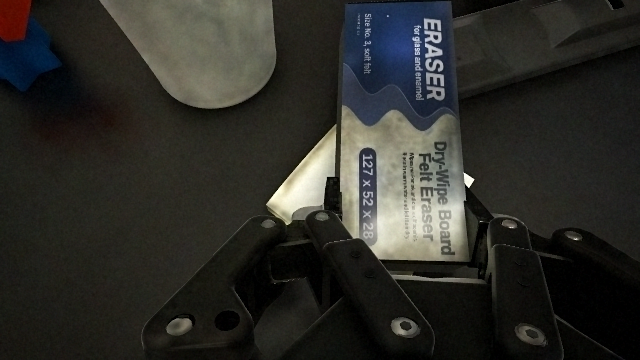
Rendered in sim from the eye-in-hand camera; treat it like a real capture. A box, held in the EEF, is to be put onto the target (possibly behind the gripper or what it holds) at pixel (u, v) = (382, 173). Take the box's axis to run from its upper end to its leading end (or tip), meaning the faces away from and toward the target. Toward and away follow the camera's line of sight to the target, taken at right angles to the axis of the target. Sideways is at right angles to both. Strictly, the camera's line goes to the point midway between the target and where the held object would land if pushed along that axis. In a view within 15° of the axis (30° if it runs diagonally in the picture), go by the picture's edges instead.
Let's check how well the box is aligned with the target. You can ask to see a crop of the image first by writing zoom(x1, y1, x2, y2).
zoom(240, 0, 570, 330)
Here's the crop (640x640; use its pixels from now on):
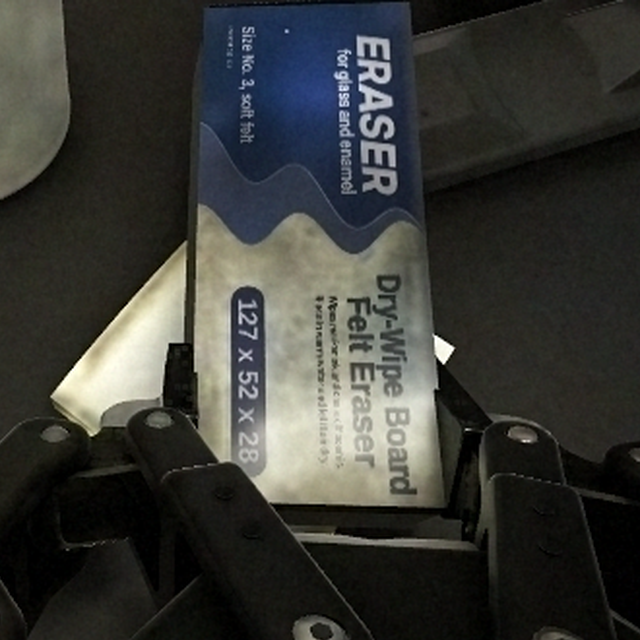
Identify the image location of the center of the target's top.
(275, 336)
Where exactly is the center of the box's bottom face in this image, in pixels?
(287, 277)
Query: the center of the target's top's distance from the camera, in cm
19.2 cm
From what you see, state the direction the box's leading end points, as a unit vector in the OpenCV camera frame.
[0.07, 0.30, 0.95]
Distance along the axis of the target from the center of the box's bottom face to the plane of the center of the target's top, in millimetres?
8.2 mm
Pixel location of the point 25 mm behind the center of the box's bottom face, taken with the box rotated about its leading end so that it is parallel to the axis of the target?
(307, 225)
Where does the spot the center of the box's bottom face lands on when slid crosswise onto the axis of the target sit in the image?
(281, 324)
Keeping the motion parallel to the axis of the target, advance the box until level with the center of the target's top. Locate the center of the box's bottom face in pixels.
(282, 291)
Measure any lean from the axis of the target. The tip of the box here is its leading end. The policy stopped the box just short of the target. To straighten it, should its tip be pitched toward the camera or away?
Its tip should be pitched toward the camera.
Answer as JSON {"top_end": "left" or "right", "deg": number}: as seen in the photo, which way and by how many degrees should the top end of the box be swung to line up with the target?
{"top_end": "right", "deg": 2}
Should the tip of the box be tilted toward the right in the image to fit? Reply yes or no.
no
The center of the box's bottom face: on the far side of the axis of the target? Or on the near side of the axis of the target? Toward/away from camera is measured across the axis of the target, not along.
Far side
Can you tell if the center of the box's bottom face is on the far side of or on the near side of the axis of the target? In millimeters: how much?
Far side, 13.7 mm
